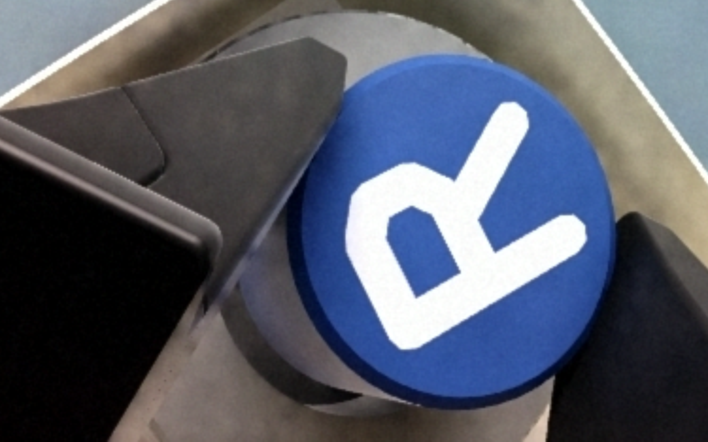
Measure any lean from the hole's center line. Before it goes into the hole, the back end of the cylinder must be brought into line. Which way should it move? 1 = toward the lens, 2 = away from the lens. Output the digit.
2
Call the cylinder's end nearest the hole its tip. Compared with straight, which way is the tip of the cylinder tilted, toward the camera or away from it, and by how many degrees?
Away from the camera, 4°
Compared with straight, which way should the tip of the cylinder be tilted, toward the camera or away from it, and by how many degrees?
Toward the camera, 4°
